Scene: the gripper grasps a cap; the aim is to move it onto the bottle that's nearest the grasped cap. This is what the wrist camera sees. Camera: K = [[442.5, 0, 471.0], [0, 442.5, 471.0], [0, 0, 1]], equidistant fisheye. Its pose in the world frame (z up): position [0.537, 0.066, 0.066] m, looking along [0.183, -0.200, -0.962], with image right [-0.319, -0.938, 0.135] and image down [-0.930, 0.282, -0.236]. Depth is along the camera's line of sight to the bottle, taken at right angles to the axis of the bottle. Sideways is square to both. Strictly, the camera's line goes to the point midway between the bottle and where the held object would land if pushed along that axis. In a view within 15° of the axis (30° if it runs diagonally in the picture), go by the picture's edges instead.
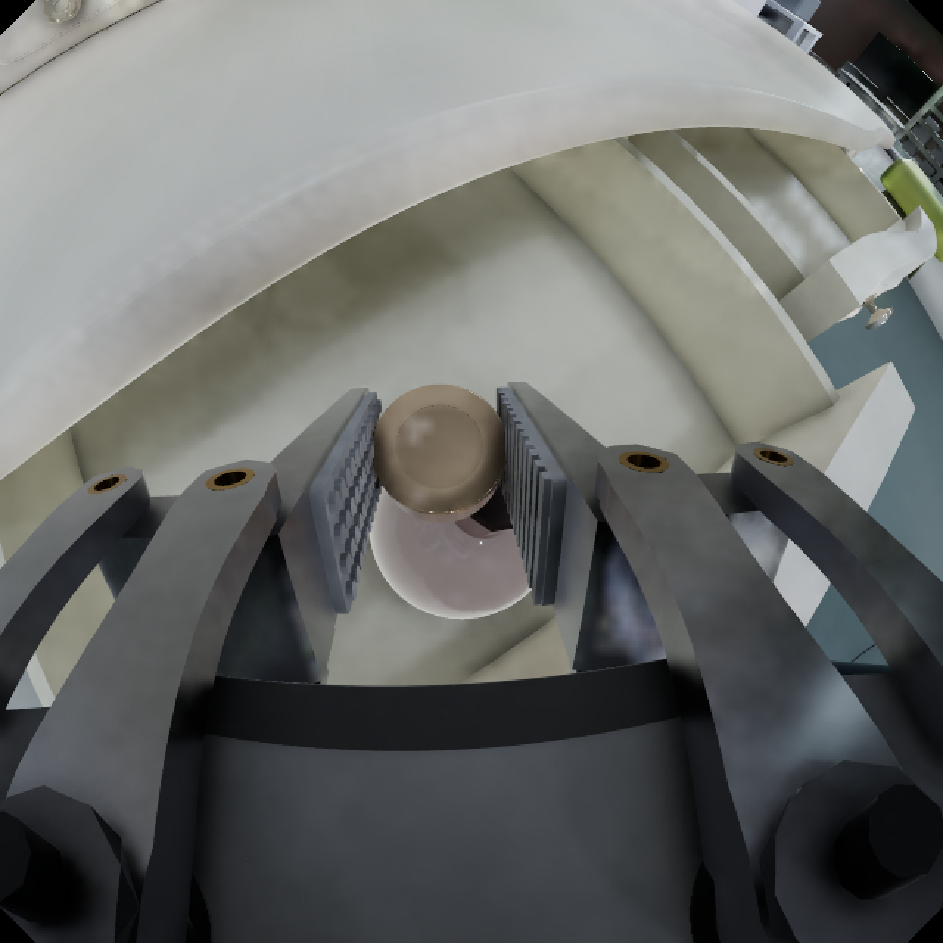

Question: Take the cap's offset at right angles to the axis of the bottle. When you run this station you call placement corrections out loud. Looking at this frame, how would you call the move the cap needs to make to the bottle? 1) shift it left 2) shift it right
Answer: 2
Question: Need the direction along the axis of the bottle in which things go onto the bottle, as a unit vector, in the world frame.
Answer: [0.00, 0.00, -1.00]
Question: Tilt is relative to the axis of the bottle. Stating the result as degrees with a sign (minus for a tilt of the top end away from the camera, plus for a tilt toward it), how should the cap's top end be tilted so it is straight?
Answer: -3°
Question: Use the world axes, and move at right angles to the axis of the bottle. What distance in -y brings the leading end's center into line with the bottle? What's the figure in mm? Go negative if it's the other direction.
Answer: 13.4
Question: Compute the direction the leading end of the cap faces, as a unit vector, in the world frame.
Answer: [-0.03, -0.09, -1.00]
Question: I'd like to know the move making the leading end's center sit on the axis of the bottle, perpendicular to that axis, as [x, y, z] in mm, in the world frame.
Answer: [-9.1, -13.4, 0.0]
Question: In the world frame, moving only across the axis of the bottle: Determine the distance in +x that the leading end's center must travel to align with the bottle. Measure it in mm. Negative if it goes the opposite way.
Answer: -9.1
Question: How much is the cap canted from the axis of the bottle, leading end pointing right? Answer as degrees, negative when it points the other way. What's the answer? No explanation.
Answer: 4
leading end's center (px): (440, 463)
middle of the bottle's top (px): (501, 486)
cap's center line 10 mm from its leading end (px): (439, 451)
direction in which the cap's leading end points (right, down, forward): [-0.04, 0.23, 0.97]
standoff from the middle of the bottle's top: 4.4 mm
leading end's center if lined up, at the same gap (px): (504, 482)
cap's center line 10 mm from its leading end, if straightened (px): (444, 451)
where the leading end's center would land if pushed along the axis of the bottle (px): (439, 467)
